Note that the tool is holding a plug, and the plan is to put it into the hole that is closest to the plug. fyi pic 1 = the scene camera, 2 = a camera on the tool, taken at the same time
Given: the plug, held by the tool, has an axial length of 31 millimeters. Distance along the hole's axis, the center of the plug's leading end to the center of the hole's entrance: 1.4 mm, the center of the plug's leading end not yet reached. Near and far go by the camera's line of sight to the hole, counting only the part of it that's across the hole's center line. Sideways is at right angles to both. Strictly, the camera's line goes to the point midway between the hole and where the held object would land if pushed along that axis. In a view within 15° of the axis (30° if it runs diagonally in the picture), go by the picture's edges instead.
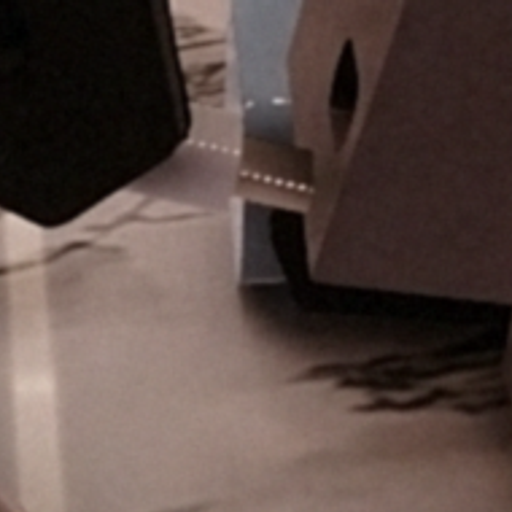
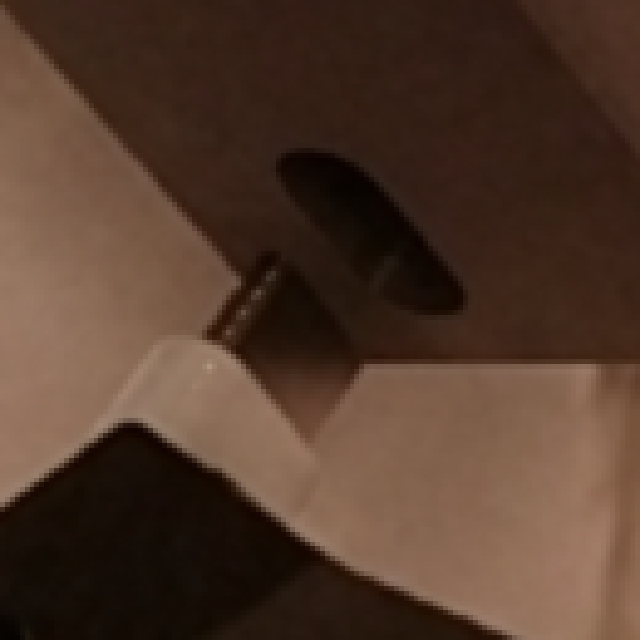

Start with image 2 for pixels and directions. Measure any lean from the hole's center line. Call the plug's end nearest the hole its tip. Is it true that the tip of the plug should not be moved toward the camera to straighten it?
No
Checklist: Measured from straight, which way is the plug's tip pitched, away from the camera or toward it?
The tip is pitched 6° away from the camera.
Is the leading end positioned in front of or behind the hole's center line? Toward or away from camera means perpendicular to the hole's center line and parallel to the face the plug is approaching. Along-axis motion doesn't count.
Behind
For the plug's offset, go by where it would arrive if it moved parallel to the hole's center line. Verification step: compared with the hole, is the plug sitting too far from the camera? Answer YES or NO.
YES
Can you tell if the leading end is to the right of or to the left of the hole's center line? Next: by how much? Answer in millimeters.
0 mm
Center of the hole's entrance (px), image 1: (343, 95)
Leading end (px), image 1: (309, 181)
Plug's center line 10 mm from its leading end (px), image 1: (203, 157)
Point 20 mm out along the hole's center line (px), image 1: (122, 70)
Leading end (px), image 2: (313, 309)
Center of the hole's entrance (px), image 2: (370, 234)
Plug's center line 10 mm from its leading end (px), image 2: (212, 454)
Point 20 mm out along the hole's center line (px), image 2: (149, 563)
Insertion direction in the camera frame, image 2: [0.52, -0.68, 0.52]
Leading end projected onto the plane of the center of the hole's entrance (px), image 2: (327, 288)
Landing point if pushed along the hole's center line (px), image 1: (325, 183)
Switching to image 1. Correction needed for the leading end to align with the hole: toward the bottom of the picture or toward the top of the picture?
Up
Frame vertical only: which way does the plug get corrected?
Toward the top
